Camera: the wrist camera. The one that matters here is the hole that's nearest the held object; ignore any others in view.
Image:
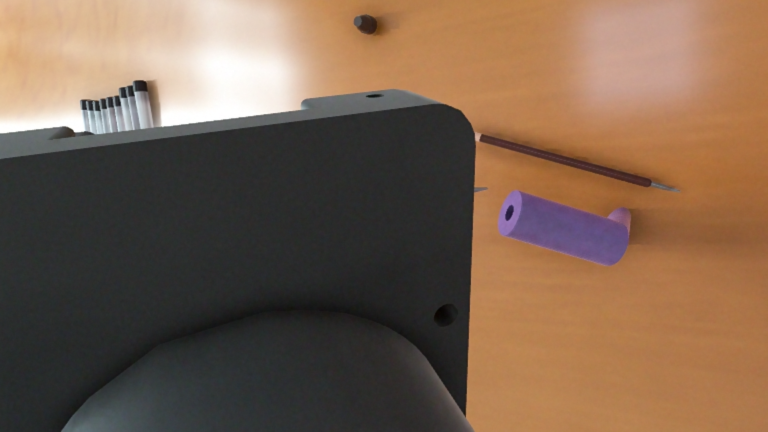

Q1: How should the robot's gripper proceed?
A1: Swing the held object's rear end 22° toward the top of the picture and 5° away from the viewer, pivoting on its leading end. Move the held object 6 mm toward the bottom of the picture and 8 mm toward the viewer. Then push it straight in.
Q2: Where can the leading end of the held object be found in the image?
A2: (488, 188)
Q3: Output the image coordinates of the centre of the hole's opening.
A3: (509, 212)
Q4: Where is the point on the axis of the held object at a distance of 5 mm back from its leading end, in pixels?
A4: (475, 189)
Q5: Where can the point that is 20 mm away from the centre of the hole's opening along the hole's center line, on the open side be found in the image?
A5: (457, 197)
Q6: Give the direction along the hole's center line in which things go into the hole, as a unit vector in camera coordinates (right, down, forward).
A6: [0.95, 0.27, 0.15]
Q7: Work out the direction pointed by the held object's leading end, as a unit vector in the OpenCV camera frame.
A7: [0.98, -0.12, 0.19]
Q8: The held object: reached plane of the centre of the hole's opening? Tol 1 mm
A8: no
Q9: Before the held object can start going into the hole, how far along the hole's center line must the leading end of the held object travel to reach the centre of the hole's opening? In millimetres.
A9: 7 mm
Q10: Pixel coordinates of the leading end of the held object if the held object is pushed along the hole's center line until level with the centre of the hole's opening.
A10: (506, 193)
